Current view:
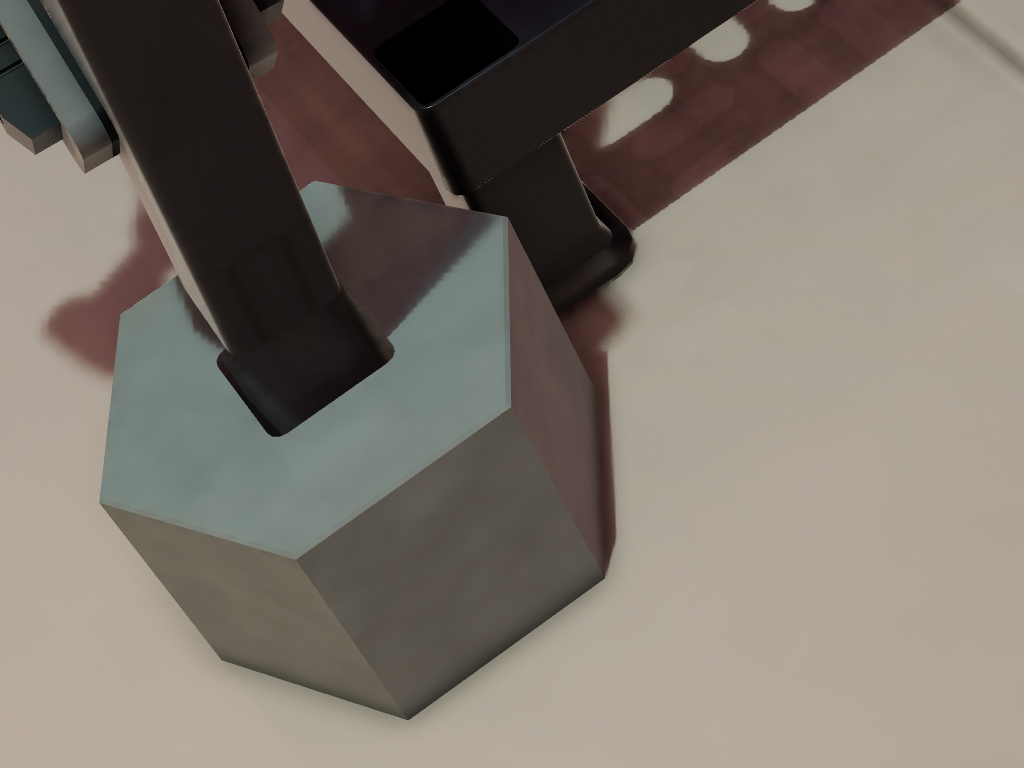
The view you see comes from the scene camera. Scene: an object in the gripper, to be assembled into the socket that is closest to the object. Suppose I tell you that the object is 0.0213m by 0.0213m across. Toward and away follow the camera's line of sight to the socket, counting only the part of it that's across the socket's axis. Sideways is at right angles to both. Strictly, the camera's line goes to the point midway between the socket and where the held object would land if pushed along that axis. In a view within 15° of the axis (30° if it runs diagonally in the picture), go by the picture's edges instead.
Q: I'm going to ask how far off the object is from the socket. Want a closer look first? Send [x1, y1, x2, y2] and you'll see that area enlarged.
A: [0, 0, 600, 600]
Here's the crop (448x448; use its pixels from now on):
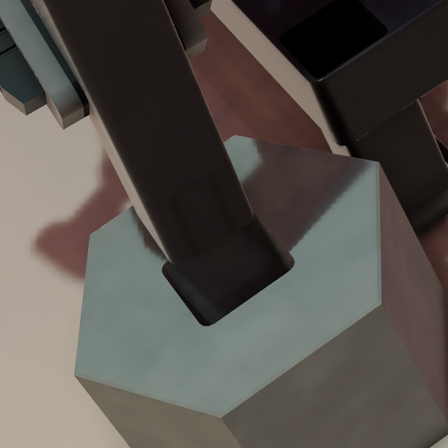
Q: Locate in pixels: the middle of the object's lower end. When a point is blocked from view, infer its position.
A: [195, 215]
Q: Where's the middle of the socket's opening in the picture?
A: [227, 265]
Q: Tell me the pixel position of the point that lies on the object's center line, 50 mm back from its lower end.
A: [123, 57]
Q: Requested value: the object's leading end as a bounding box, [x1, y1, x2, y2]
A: [134, 164, 258, 268]
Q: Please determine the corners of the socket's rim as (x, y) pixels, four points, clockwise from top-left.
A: [157, 267], [248, 204], [298, 264], [204, 330]
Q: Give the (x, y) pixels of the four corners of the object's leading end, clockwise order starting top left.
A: [134, 211], [216, 164], [258, 219], [174, 268]
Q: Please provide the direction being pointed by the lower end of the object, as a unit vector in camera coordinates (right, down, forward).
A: [0.22, 0.61, 0.76]
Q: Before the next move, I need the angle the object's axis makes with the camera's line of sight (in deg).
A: 44.6°
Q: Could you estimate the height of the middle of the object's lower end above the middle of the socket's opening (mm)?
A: 18.3 mm
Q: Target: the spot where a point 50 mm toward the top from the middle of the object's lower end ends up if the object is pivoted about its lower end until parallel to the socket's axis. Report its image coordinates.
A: [97, 60]
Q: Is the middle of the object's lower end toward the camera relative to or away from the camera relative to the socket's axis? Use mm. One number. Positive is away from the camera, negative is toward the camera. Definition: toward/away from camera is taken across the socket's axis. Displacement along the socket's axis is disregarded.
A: -0.1
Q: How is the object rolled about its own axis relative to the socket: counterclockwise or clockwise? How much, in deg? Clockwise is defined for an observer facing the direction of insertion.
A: Clockwise, 1.4°
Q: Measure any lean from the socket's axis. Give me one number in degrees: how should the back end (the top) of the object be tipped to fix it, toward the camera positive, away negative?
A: -3.8°
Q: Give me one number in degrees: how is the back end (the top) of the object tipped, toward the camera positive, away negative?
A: +3.8°
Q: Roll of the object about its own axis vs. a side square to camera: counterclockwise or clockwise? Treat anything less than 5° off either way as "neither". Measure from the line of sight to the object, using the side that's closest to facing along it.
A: Counterclockwise
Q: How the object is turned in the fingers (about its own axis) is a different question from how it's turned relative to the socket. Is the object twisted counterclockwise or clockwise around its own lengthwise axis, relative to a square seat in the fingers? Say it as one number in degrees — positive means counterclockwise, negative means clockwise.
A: -0.1
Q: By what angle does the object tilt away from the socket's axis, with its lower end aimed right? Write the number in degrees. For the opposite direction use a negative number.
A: -5.3
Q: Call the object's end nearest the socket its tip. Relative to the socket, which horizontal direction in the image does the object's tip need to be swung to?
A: Right
